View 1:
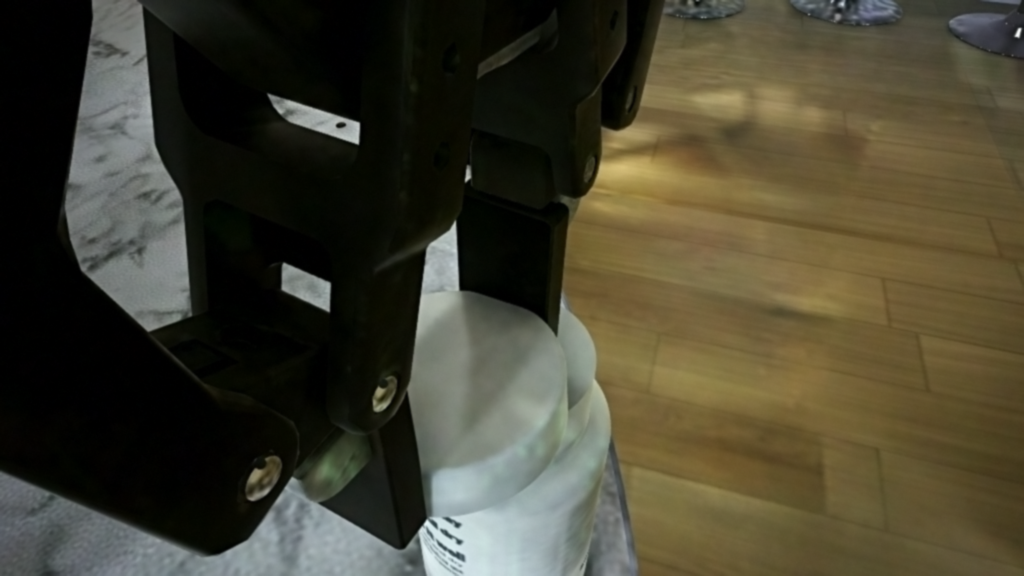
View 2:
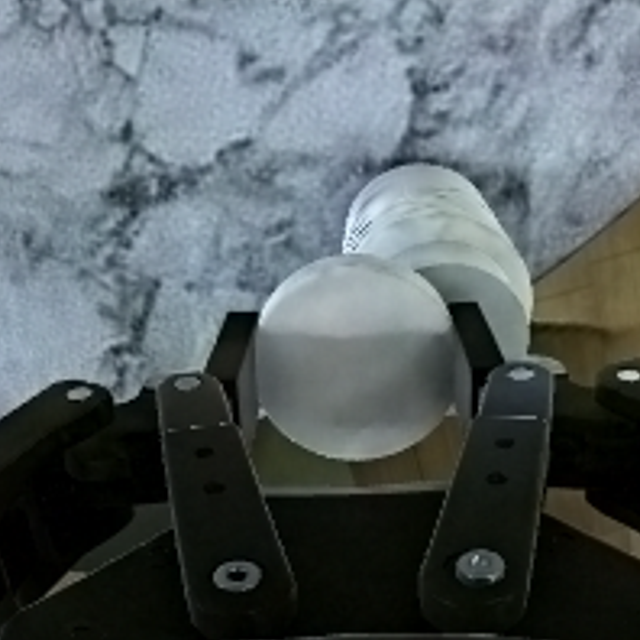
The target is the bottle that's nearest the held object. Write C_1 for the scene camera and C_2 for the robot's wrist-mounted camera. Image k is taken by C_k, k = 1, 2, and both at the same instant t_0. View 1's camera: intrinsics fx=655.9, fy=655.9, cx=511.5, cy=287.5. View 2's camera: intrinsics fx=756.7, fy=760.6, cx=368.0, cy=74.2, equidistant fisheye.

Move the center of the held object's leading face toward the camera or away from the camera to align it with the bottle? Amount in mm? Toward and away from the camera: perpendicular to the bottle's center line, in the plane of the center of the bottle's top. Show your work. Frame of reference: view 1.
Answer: View 1: leading end at [450, 412], bottle at [506, 353]
View 2: leading end at [355, 349], bottle at [445, 343]
Let g be the gap along the axis, d the offset away from view 1's camera, and s the offset to the right in view 1
s ≈ -12.1 mm
In view 1 it looks -11.9 mm out along the axis: 0.66 g + 0.75 d + 0.05 s = -11.9
In view 2 it looks -20.7 mm across the axis (right is positive): 0.94 d + 0.35 s = -20.7
Solving: g = 2.8 mm, d = -17.5 mm
So: Away, 17.5 mm
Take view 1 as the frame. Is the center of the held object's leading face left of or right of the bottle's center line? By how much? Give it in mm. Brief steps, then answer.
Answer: Leading end at [450, 412], bottle at [506, 353]
Gap along the axis ≈ 2.6 mm
Pushed straight on, it lands at [451, 420]
Its miss has a component of 56.6 px left
Scale that way ≈ 4.68 px/mm
Offset = 56.6 / 4.68 = 12.1 mm
So: Left, 12.1 mm
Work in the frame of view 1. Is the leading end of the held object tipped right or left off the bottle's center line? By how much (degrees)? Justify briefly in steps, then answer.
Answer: Leading end at [450, 412]
10 mm back along its center line: [444, 379]
If it were straight, that would be at [448, 380]
The difference has a component of 3.5 px left
At about 5.26 px/mm, that's 3.5 / 5.26 = 0.7 mm
Its tail end leans asin(0.7 / 10) = 4° that way, so its leading end points right
So: Right, 4°
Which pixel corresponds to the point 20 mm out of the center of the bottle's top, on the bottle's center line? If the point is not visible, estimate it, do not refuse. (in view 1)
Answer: [506, 287]
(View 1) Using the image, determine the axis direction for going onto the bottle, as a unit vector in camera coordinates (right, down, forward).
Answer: [-0.01, 0.73, 0.68]
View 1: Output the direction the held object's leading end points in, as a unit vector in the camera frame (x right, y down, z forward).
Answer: [0.06, 0.76, 0.64]
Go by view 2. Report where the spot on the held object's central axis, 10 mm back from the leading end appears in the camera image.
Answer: [355, 365]
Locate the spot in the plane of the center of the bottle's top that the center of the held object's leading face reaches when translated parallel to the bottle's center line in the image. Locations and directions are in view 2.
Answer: [355, 345]
